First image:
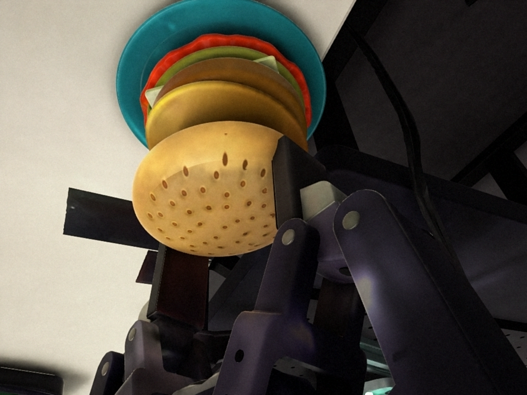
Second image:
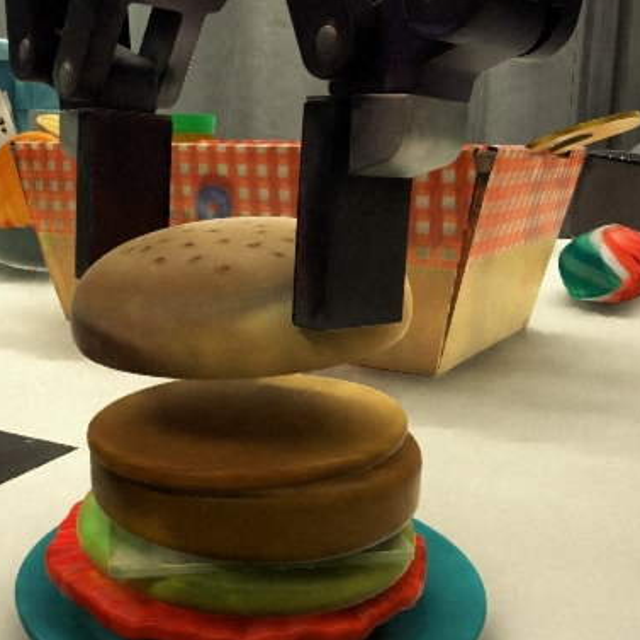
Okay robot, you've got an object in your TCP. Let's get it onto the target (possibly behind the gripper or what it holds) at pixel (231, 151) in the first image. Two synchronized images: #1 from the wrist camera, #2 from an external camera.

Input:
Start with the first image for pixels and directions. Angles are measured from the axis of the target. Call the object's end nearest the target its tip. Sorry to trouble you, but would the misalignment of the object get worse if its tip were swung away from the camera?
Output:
No

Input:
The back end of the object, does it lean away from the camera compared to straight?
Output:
Yes

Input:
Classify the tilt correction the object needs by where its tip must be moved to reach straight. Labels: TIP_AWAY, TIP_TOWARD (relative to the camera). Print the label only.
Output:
TIP_AWAY

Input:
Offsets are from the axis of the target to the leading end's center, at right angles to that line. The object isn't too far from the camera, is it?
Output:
Yes, it is.

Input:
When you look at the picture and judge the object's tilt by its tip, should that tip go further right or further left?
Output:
The tip should go further right.

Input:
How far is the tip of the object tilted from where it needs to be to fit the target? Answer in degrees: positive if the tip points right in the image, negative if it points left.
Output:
-4°

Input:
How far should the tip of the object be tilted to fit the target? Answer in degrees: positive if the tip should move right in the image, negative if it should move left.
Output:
+4°

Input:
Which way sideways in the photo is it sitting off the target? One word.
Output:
left
